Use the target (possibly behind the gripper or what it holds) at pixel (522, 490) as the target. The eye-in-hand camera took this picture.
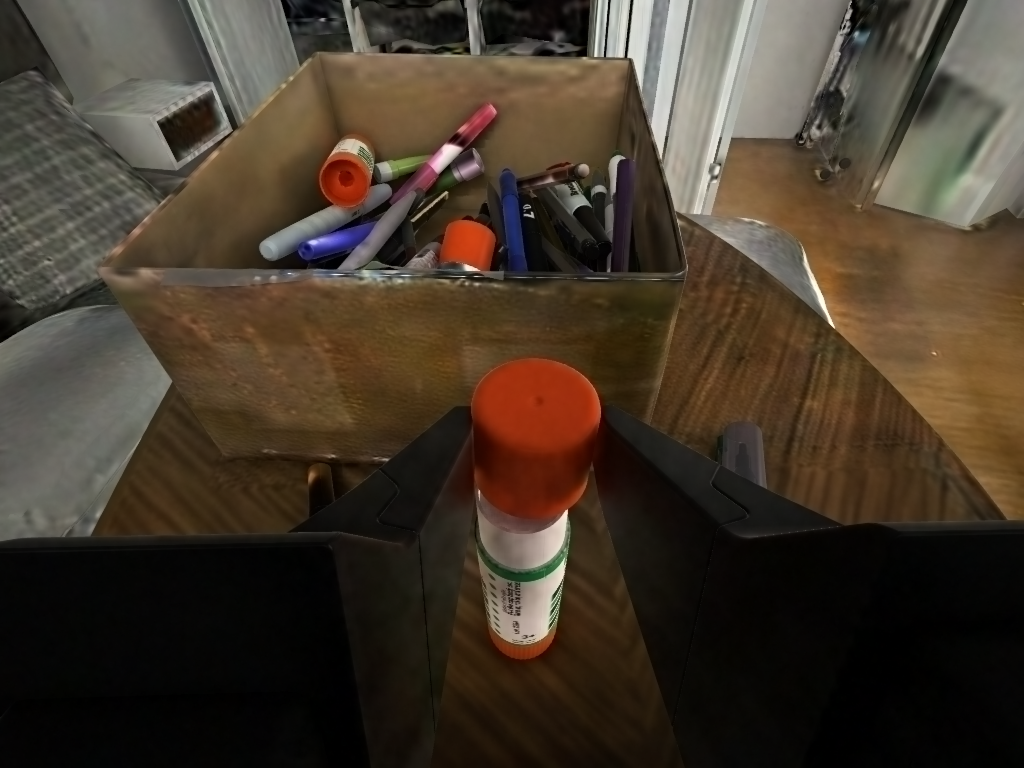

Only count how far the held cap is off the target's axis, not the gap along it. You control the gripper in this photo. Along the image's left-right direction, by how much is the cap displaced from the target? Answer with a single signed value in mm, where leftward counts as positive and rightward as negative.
-1.9 mm
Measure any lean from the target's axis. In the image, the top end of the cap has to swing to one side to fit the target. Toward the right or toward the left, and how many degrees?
Toward the left, 2°
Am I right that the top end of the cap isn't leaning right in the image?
No
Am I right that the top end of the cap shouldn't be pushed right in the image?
Yes
